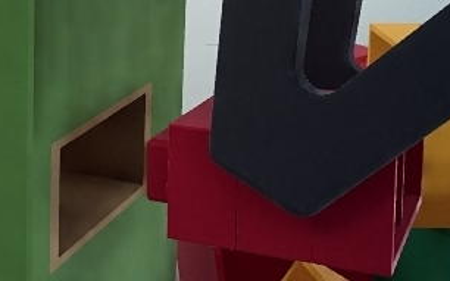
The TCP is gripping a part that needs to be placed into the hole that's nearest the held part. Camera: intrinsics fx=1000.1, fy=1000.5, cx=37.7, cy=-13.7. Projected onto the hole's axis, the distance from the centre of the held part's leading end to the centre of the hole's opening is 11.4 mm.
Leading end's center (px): (175, 148)
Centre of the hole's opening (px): (105, 168)
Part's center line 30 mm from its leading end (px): (385, 176)
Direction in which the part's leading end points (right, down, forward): [-0.89, -0.05, 0.45]
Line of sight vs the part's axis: 72°
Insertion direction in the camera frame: [-0.88, -0.09, 0.46]
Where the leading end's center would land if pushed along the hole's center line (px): (105, 136)
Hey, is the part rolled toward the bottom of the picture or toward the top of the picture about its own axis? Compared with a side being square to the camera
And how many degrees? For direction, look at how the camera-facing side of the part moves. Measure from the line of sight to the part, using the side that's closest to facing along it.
Down, 16°
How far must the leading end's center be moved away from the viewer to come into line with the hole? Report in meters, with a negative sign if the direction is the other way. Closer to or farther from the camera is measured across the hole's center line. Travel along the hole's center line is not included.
+0.0024
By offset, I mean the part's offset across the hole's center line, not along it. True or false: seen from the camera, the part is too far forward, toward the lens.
True
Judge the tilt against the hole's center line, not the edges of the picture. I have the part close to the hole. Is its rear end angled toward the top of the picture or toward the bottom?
Top
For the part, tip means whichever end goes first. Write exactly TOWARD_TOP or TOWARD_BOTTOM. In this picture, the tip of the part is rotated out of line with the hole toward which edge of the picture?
TOWARD_BOTTOM
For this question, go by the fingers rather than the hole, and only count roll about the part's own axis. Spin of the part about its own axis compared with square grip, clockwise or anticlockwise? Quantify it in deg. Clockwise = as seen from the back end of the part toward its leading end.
Anticlockwise, 7°
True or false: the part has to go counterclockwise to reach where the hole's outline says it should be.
True.
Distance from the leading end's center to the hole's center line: 0.0054 m
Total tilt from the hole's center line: 2°
